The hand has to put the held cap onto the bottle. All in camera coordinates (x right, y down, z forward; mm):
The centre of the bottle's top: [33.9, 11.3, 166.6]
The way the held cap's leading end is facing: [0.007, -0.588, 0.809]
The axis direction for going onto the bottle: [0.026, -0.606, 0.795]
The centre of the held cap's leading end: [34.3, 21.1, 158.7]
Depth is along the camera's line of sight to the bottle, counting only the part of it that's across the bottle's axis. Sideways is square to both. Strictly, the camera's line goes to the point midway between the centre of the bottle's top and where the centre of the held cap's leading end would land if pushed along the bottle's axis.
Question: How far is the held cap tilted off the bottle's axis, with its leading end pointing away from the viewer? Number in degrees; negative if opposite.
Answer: +0.9

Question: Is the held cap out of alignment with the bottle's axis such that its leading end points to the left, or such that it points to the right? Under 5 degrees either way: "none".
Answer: none

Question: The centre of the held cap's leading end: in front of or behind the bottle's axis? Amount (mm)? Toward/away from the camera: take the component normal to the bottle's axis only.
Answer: 3 mm behind
